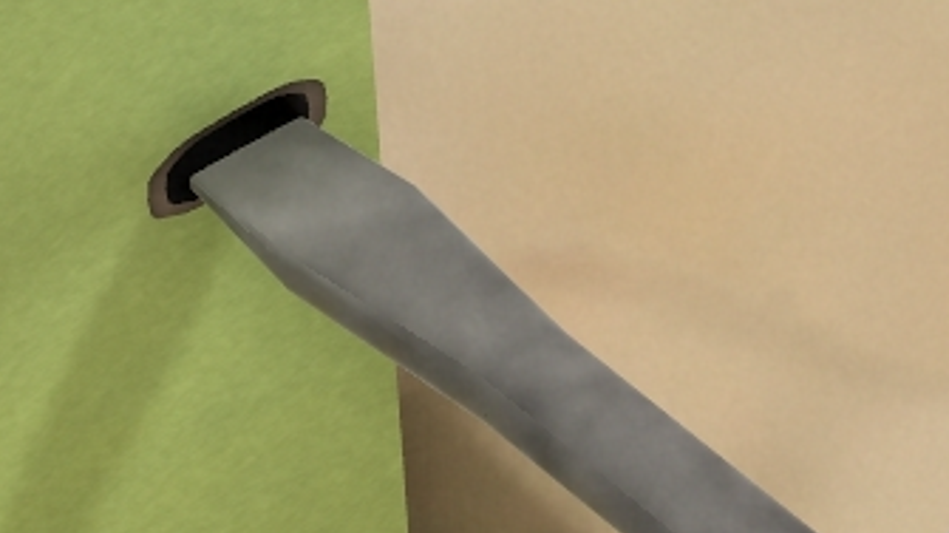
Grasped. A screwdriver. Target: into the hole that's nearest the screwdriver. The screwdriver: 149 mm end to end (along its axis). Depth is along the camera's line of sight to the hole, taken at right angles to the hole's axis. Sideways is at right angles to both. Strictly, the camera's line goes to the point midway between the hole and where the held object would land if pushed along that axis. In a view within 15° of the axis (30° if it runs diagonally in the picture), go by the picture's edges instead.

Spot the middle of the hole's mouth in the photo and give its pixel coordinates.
[237, 147]

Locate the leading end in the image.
[246, 152]

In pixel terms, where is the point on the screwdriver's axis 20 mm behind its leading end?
[464, 327]

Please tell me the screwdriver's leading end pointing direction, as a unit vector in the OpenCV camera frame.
[-0.53, -0.45, 0.71]

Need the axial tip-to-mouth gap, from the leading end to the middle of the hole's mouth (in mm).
2 mm

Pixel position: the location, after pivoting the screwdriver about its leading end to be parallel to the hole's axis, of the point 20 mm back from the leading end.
[477, 385]

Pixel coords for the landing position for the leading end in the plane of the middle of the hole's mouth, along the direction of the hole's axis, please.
[220, 126]

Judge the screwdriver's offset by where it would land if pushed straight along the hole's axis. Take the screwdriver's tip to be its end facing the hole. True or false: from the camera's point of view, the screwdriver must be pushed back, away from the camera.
True

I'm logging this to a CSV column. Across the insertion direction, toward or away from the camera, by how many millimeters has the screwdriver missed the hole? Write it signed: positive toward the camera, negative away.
3

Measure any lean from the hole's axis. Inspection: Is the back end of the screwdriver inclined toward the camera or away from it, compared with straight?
The back end is inclined 12° toward the camera.
